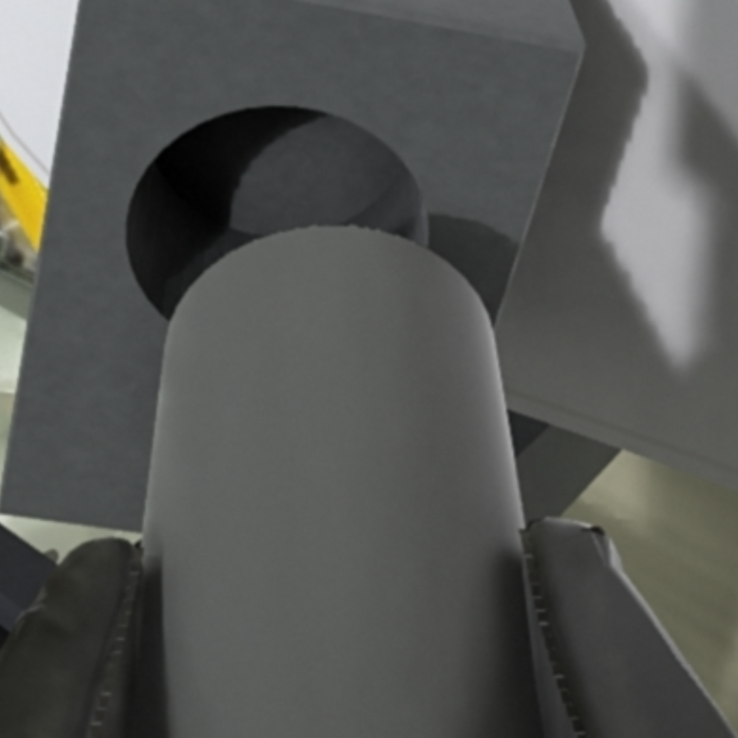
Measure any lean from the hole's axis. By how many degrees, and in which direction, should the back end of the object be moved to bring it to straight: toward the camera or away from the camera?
3°, toward the camera

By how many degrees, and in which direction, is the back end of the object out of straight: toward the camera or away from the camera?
3°, away from the camera

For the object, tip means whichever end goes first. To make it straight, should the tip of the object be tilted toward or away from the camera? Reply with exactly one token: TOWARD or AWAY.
AWAY

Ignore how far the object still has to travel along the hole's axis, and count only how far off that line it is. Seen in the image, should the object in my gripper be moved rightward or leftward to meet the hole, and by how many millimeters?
Leftward, 4 mm

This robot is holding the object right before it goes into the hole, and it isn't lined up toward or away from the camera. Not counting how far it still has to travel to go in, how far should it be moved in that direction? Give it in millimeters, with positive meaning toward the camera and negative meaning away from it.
-3 mm
